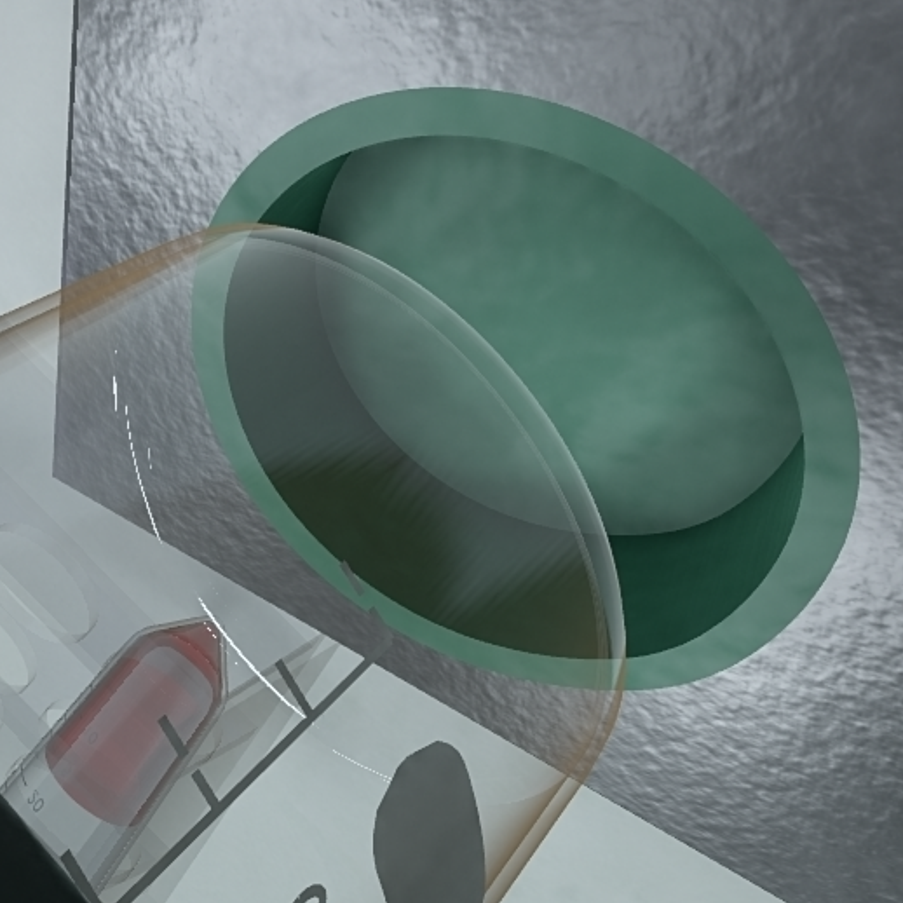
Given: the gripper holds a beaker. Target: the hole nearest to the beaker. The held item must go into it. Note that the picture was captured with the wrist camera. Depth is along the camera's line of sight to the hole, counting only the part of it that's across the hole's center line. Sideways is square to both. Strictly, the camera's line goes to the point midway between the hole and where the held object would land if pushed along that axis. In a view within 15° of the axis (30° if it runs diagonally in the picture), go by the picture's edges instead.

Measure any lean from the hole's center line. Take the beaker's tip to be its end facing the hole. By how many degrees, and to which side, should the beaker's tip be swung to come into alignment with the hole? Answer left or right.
12 degrees, left
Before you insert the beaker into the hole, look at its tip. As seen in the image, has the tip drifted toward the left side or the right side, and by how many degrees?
The right side, 12 degrees
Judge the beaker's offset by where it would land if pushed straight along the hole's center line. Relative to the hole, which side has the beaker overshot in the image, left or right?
Left
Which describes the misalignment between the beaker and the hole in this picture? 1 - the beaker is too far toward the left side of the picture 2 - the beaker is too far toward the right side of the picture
1
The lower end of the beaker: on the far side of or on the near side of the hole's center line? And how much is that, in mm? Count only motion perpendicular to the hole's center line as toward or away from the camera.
far side, 4 mm
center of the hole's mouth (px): (478,425)
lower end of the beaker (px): (345,512)
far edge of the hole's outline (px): (362,582)
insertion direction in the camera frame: [0.46, -0.44, 0.77]
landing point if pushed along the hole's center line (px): (419,413)
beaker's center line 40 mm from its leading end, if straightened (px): (119,814)
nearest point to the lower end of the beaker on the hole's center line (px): (410,528)
